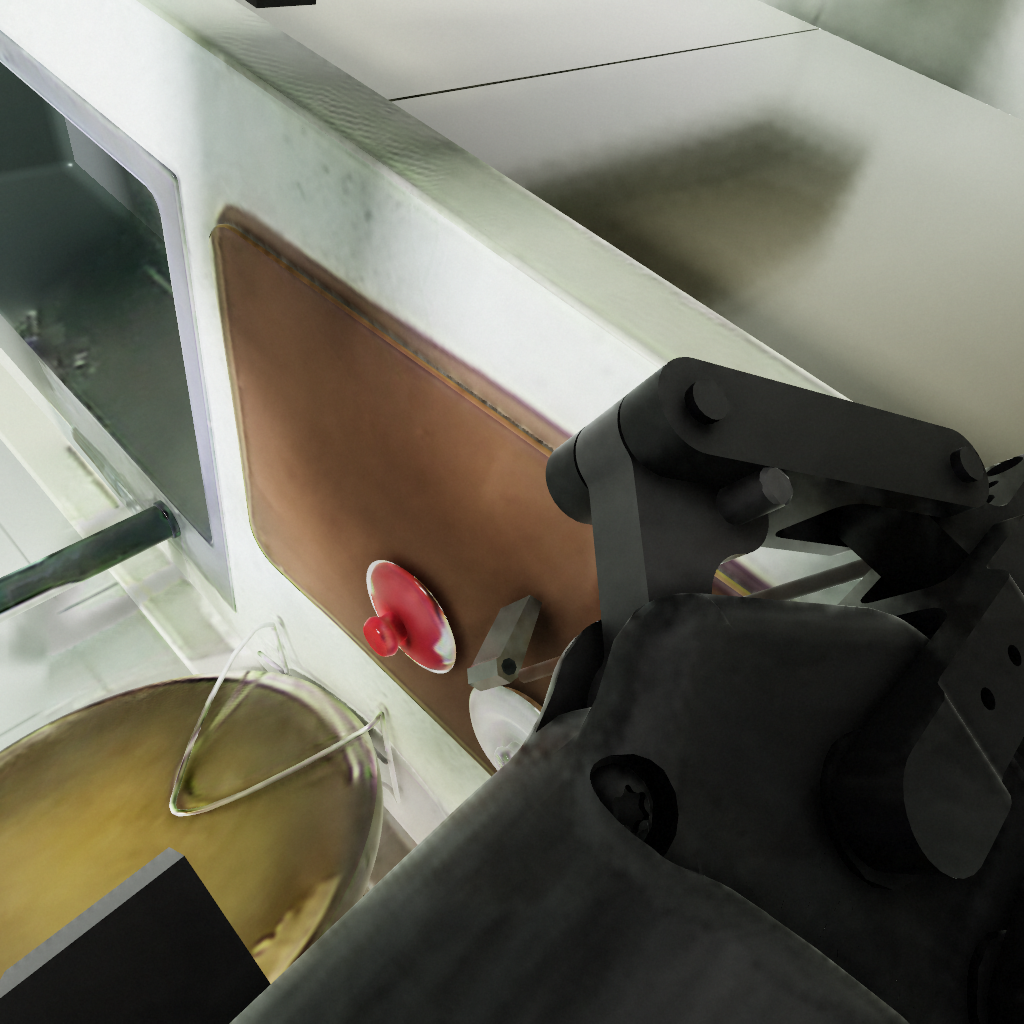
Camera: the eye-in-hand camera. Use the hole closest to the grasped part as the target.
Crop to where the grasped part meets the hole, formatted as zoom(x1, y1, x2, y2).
zoom(460, 630, 560, 730)
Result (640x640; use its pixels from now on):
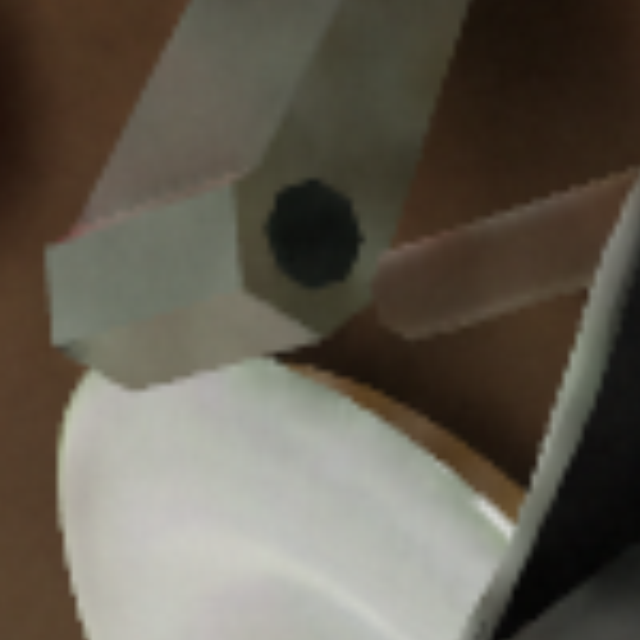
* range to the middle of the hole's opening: 34.1 cm
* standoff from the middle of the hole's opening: 16.8 mm
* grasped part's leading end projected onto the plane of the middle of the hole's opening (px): (278, 330)
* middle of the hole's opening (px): (314, 234)
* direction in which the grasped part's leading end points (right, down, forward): [-0.48, 0.34, 0.81]
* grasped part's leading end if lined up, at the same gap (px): (433, 196)
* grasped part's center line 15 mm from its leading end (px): (510, 260)
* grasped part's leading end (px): (397, 296)

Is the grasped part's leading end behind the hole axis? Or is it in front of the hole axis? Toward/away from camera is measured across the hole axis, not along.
in front

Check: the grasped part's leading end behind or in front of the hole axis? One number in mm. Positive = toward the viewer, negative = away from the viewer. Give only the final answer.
4.9
